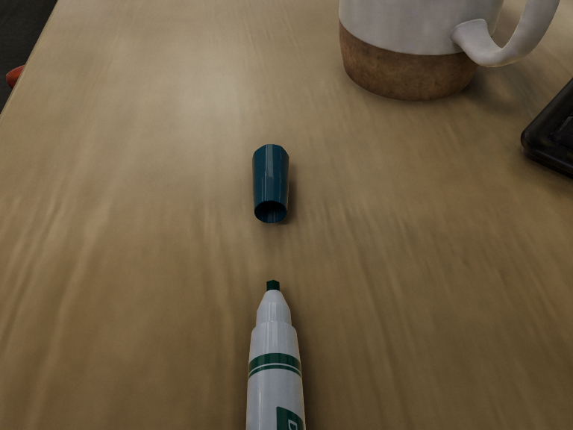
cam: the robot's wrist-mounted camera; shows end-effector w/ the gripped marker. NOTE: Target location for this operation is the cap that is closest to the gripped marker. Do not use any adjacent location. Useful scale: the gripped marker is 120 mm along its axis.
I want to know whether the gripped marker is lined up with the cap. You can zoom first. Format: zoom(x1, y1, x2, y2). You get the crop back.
zoom(210, 150, 420, 360)
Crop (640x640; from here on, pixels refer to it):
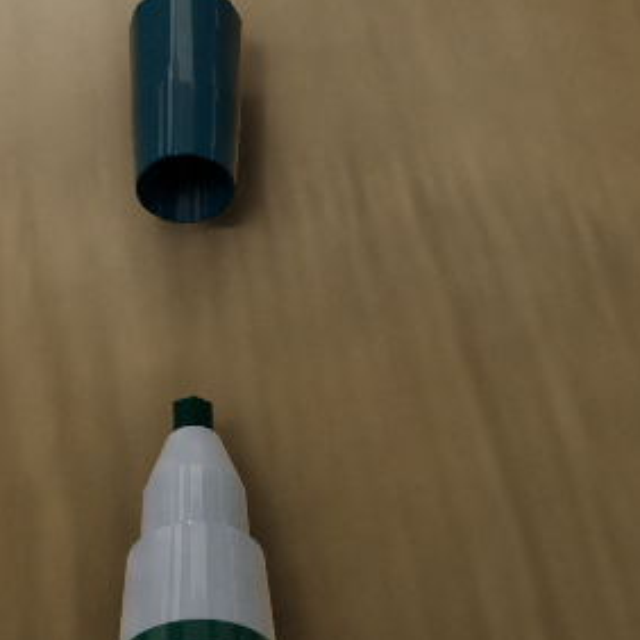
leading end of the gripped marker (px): (188, 398)
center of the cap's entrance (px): (185, 189)
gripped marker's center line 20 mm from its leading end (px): (190, 532)
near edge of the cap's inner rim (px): (185, 154)
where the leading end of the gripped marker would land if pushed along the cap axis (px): (188, 204)

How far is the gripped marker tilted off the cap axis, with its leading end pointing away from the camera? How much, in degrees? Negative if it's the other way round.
+3

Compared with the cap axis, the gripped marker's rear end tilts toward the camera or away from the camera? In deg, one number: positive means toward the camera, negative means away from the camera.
+3

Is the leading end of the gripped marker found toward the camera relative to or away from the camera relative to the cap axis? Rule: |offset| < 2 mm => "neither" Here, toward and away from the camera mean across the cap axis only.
away

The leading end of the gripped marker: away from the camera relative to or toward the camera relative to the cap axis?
away

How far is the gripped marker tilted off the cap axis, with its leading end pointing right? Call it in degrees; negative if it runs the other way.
-1
